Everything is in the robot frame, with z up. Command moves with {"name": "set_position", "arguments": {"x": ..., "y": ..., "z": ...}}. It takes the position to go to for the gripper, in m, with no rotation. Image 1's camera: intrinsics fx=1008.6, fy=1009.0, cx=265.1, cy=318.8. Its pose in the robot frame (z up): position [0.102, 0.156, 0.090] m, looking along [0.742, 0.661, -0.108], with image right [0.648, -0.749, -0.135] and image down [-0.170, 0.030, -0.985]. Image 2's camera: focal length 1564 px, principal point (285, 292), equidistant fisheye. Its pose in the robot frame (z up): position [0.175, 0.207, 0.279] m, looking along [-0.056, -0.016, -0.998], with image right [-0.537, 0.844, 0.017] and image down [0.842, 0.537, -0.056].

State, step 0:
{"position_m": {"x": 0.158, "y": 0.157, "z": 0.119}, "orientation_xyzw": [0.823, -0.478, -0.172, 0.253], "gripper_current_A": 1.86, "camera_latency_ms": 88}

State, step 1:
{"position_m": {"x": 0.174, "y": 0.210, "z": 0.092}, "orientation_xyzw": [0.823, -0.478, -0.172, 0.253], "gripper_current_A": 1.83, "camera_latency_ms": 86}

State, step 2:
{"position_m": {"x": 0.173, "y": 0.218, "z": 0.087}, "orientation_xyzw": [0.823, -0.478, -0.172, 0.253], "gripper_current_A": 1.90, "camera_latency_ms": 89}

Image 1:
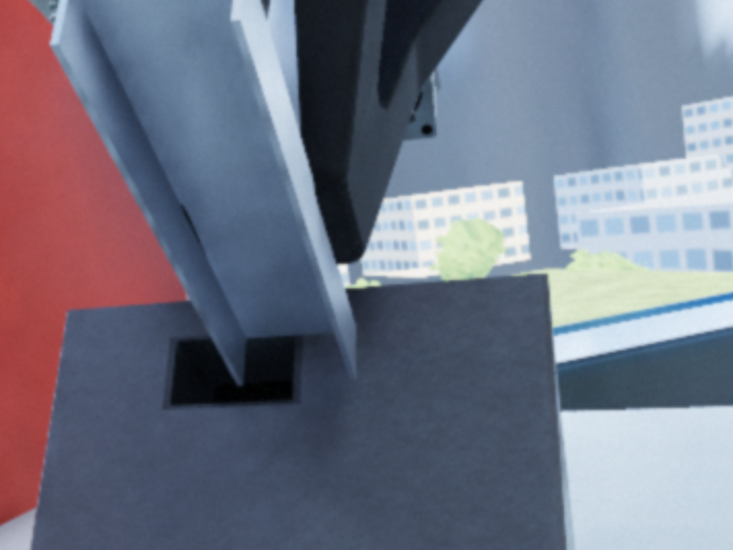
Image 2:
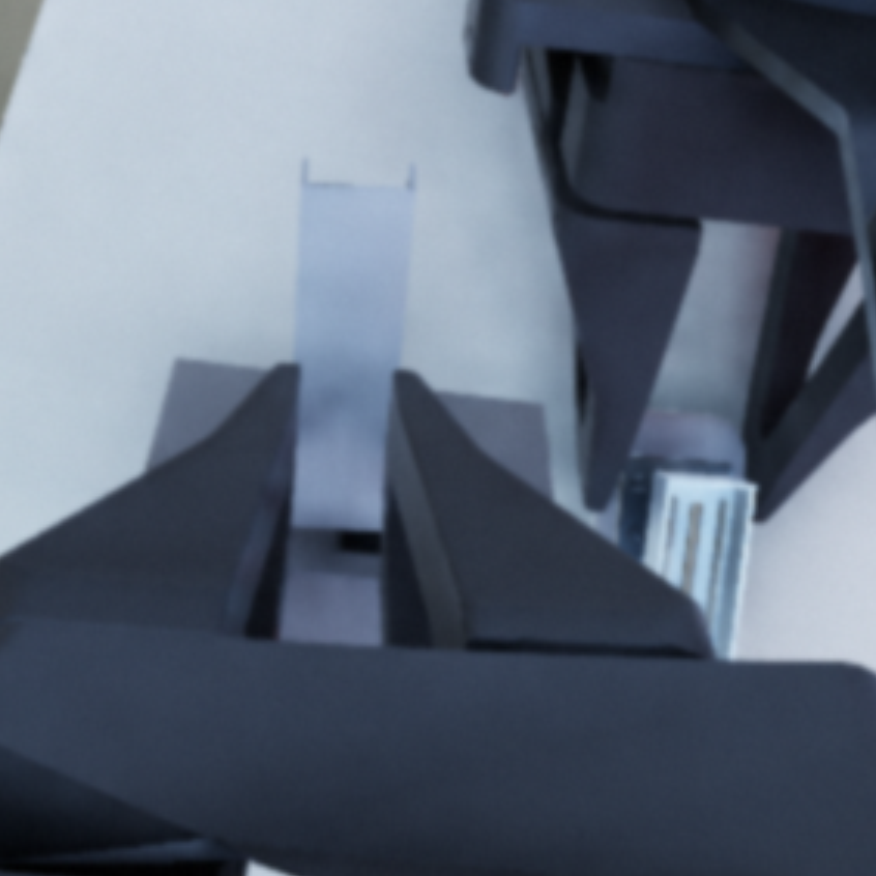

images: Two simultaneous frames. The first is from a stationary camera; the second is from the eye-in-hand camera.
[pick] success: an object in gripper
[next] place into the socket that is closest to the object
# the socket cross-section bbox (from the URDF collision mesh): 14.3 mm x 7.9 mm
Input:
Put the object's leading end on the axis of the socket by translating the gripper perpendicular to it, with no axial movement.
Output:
{"name": "set_position", "arguments": {"x": 0.170, "y": 0.226, "z": 0.087}}
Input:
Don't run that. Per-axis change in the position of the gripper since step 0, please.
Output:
{"x": 0.015, "y": 0.061, "z": -0.032}
